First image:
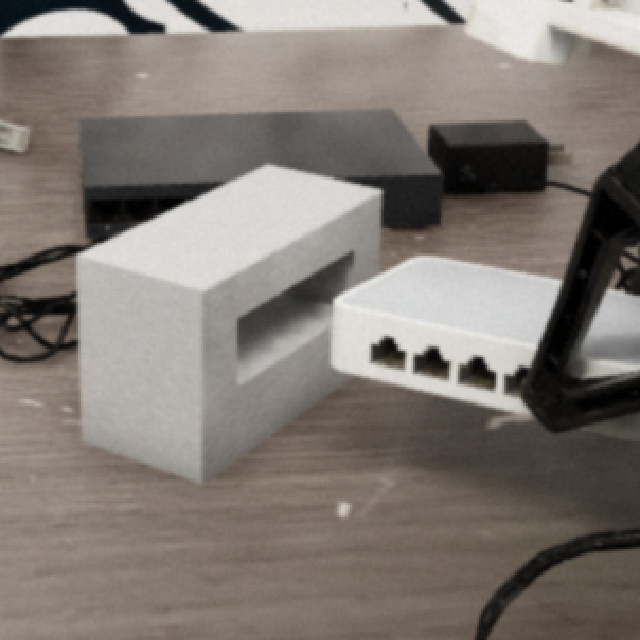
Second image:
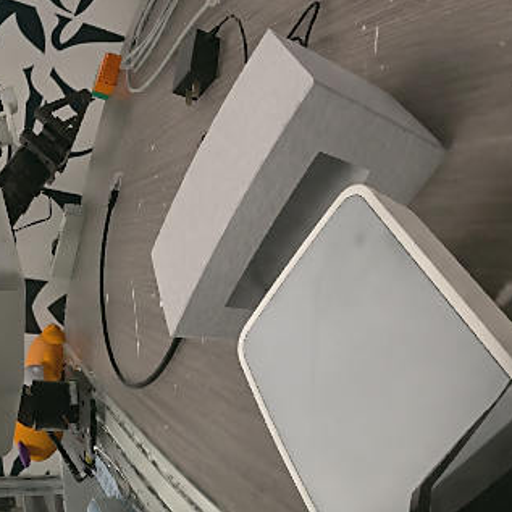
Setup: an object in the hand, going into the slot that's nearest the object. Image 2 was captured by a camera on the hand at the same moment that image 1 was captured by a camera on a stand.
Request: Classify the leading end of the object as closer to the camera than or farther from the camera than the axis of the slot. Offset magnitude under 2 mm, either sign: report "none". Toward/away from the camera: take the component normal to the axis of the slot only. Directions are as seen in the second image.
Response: closer
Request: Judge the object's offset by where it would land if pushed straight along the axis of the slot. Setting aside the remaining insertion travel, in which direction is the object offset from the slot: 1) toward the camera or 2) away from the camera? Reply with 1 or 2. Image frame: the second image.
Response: 1
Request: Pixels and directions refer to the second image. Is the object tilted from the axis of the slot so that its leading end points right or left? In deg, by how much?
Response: left, 1°
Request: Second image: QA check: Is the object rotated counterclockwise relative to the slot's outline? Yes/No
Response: No
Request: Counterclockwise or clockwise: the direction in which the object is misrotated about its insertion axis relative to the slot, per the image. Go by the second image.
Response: clockwise
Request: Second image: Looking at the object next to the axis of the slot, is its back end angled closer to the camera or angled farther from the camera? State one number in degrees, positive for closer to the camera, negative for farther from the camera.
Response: 3
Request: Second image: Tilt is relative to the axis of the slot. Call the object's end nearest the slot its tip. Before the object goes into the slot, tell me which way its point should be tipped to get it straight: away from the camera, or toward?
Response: Toward
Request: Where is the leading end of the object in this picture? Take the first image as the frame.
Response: (372, 308)
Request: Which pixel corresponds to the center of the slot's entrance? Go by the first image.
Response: (298, 315)
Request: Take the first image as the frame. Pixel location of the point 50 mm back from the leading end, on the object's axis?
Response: (518, 338)
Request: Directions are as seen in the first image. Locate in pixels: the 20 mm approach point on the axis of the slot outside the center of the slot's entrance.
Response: (350, 330)
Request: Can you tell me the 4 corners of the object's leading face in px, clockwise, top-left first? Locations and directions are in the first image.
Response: (329, 299), (415, 255), (411, 315), (325, 365)
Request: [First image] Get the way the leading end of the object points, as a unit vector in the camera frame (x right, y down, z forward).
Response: [-0.84, -0.15, 0.53]
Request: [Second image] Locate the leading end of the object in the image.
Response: (312, 272)
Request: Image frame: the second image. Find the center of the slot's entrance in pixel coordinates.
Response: (292, 241)
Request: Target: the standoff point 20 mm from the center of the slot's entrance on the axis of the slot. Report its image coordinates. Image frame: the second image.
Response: (313, 280)
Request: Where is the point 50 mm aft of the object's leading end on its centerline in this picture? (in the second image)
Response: (390, 399)
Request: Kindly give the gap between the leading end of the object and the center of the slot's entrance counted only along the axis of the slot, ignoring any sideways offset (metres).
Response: 0.0244 m
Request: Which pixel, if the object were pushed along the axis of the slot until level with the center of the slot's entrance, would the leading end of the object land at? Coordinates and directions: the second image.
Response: (286, 224)
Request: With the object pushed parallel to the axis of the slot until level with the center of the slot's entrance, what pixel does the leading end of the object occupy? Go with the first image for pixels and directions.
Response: (308, 290)
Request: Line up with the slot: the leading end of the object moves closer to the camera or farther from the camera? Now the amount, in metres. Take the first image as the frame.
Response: closer, 0.0026 m
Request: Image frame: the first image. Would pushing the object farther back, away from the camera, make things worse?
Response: Yes
